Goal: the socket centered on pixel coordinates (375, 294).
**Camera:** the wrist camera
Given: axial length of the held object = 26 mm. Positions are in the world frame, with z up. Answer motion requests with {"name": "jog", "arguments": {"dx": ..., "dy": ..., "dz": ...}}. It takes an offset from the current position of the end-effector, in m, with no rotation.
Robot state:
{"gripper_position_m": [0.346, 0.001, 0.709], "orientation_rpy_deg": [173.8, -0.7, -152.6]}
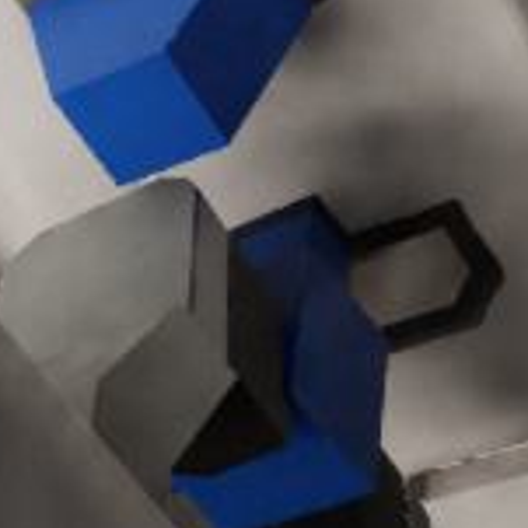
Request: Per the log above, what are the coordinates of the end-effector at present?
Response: [0.346, 0.001, 0.709]
